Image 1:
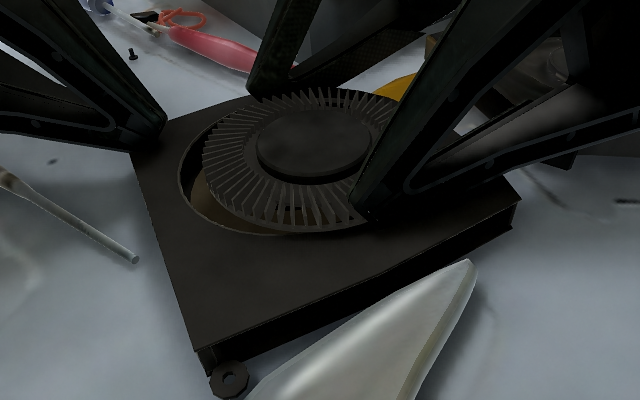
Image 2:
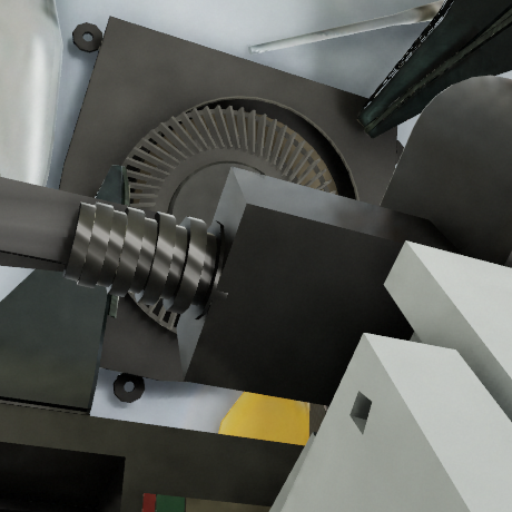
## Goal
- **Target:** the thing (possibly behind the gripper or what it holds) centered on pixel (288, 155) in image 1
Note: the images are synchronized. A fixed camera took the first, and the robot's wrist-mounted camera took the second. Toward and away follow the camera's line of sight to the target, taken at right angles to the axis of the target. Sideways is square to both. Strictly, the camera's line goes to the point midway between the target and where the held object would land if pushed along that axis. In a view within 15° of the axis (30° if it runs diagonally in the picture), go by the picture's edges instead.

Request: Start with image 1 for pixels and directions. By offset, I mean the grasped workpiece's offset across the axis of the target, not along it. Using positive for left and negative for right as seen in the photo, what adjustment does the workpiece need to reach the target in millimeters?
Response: +7.3 mm
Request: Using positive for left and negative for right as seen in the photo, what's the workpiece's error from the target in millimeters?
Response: -7.3 mm
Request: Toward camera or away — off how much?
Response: 4.0 mm toward the camera.
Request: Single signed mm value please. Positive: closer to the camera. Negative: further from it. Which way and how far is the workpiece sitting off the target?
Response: 4.0
